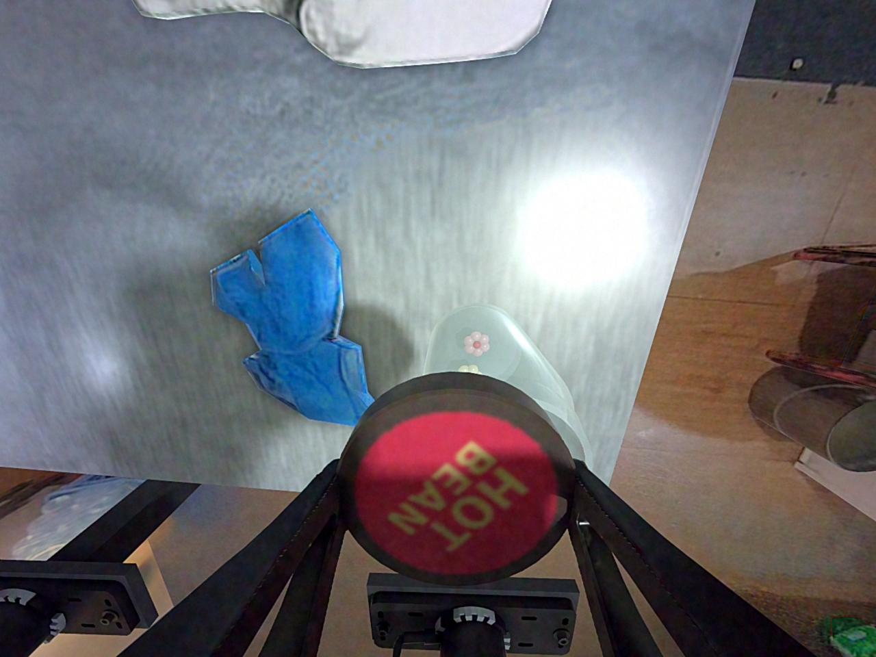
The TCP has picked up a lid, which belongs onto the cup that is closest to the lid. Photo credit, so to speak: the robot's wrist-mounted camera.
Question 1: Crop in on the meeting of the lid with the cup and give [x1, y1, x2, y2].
[180, 127, 710, 657]
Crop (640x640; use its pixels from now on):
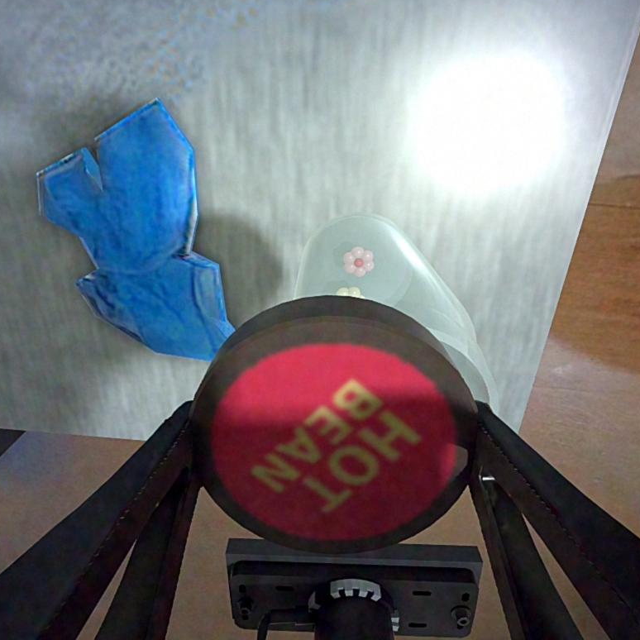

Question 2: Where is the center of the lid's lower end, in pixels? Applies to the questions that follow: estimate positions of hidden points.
(331, 415)

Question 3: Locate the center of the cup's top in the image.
(393, 415)

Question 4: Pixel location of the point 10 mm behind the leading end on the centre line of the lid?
(332, 445)

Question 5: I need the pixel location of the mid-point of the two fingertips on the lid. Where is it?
(331, 417)

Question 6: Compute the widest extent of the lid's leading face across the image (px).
263

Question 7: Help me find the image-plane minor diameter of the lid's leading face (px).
217

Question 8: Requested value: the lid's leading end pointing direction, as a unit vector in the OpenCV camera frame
[0.03, -0.28, 0.96]

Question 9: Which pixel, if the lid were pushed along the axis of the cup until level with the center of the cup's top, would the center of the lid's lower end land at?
(330, 399)

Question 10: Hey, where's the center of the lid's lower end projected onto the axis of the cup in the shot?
(397, 431)

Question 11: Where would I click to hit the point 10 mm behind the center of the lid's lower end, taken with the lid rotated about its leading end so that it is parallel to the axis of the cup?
(331, 446)

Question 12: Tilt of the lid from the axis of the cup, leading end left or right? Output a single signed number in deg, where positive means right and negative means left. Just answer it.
-1

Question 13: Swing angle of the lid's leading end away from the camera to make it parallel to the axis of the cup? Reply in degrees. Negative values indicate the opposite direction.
-1

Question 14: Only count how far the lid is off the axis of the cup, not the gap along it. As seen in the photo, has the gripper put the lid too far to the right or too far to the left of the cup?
It has put it too far to the left.

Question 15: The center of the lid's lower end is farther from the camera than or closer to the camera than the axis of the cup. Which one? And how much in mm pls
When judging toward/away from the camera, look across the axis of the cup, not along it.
7.7 mm closer

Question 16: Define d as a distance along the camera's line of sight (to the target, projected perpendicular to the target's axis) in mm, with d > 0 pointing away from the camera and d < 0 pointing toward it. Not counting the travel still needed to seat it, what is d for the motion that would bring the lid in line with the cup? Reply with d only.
7.7

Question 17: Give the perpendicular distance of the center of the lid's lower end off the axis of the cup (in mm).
19.0
